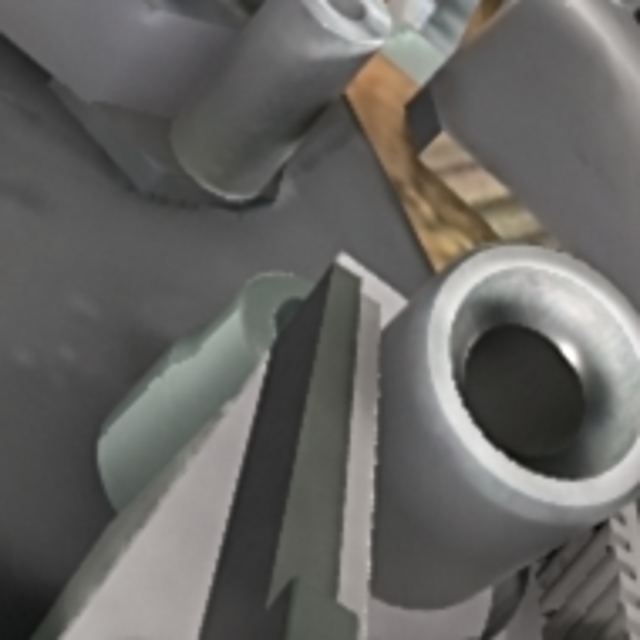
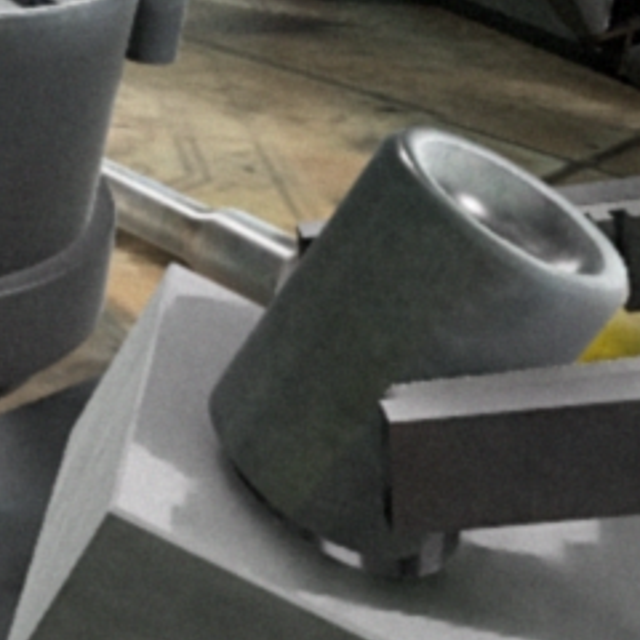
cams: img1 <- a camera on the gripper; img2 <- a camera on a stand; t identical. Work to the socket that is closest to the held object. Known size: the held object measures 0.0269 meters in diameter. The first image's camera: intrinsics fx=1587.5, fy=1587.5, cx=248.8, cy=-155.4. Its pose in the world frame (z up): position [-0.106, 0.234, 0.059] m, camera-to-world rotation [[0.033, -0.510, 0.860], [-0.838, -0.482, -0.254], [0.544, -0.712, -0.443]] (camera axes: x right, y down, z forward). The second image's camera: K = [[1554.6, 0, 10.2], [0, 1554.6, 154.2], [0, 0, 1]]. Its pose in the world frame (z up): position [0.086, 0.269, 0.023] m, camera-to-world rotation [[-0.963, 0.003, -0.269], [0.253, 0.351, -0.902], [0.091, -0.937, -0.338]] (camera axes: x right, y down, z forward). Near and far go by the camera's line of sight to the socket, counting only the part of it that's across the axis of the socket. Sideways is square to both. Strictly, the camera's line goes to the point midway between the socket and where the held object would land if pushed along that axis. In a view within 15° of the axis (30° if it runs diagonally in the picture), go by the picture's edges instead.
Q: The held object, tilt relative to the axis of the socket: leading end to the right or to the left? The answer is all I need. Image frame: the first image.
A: Left

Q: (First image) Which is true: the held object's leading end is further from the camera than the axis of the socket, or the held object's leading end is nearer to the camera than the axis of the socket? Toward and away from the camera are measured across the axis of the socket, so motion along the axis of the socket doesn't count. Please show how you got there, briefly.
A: The first image: leading end at (408, 479), socket at (408, 518)
The second image: leading end at (319, 459), socket at (338, 467)
Let g be the gap along the axis, d the offset away from the first image's camera, and s the offset to the right in the first image
s ≈ -2.8 mm
In the first image it looks 2.8 mm out along the axis: 0.5 g + 0.87 d + 0.01 s = 2.8
In the second image it looks -0.5 mm out along the axis: 0.84 g - 0.08 d + 0.53 s = -0.5
Solving: g = 1.4 mm, d = 2.4 mm
Final answer: Further

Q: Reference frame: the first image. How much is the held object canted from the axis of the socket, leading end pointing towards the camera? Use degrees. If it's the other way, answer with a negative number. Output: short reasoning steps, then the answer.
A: Leading end at (408, 479)
30 mm back along its center line: (526, 386)
If it were straight, that would be at (515, 361)
The difference has a component of 9.0 px nearer to the camera
At about 8.39 px/mm, that's 9.0 / 8.39 = 1.1 mm
Its rear end leans asin(1.1 / 30) = 2° that way, so its leading end points further from the camera
Final answer: -2

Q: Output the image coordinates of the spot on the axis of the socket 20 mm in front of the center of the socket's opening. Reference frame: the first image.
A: (477, 446)

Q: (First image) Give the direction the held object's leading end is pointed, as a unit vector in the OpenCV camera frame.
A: [-0.31, 0.60, 0.74]

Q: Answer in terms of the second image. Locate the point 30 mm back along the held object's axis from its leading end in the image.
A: (483, 242)

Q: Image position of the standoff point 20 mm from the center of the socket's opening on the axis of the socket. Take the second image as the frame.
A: (436, 332)

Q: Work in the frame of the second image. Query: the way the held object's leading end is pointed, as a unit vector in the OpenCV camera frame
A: [-0.45, 0.79, 0.42]

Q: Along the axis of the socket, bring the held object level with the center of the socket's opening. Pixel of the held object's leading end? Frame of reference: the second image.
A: (313, 469)

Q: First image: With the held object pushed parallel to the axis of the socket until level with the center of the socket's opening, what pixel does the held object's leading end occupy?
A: (403, 484)

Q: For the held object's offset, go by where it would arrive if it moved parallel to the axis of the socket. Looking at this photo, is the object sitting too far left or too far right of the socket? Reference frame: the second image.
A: It's sitting too far left.

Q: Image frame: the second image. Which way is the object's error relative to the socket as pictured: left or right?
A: Left
